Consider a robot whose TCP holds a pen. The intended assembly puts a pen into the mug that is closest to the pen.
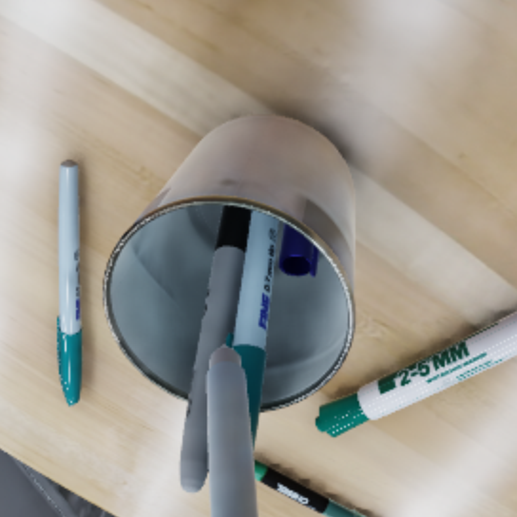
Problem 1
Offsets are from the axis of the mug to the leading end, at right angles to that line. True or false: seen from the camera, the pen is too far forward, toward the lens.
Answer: False
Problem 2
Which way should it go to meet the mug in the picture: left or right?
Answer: Left
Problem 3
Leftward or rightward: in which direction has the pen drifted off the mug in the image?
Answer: Rightward
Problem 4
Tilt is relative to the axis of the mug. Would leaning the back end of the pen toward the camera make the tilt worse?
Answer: Yes
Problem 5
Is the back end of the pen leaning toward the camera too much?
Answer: Yes
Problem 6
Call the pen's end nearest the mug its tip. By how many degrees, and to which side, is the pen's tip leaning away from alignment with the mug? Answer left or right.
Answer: 12.4 degrees, left
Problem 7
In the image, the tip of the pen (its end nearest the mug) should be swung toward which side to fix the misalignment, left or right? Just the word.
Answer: right
